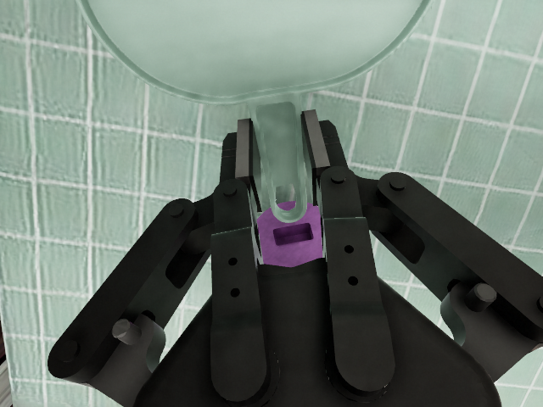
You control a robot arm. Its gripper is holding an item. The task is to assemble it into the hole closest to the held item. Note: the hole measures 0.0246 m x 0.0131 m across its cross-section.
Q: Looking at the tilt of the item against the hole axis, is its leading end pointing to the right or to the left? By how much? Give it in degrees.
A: 0.3° right
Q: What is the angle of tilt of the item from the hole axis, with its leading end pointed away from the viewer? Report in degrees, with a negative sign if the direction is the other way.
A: -4.2
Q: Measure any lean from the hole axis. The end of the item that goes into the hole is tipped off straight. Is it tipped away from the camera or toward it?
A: toward
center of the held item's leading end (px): (290, 218)
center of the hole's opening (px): (292, 234)
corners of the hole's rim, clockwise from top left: (272, 229), (309, 222), (314, 239), (275, 246)
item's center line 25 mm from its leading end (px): (286, 188)
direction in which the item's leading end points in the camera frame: [0.14, 0.68, 0.72]
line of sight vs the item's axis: 40.6°
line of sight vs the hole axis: 33.6°
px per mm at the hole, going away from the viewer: 1.3
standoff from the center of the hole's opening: 16.7 mm
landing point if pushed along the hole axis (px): (292, 234)
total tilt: 4.2°
